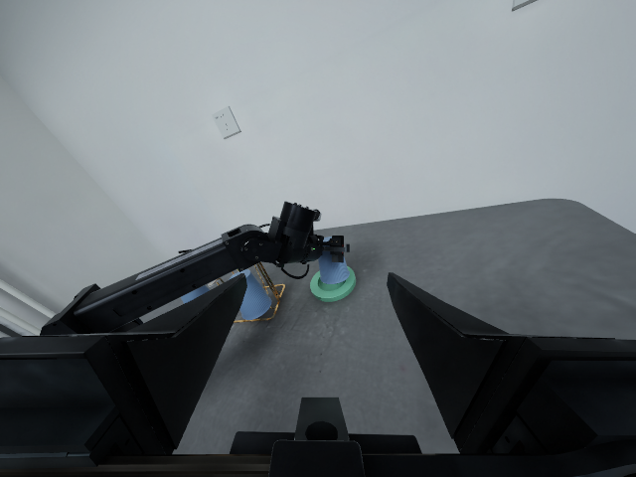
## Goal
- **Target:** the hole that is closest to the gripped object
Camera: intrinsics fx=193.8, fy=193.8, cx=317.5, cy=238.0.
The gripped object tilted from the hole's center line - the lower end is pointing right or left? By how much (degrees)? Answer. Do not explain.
left, 7 deg
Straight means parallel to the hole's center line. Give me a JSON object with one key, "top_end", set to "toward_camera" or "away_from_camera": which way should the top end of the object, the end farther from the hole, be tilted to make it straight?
{"top_end": "toward_camera"}
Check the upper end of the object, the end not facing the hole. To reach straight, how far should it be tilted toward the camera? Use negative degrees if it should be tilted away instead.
9°
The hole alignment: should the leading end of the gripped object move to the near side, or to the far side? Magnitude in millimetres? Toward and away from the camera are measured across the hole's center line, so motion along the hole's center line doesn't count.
Hard to tell from this view: probably between 3.0 mm to the far side and 21.0 mm to the far side. I'd look again from closer, or from another side.
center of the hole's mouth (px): [331, 279]
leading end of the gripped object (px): [334, 275]
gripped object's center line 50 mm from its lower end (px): [331, 260]
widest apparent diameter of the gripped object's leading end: 30 px
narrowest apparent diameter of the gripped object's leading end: 16 px
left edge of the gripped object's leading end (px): [320, 279]
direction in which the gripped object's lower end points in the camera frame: [0.22, 0.92, 0.33]
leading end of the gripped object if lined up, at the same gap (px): [330, 275]
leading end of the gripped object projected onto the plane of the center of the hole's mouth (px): [336, 279]
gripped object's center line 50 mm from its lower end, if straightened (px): [329, 262]
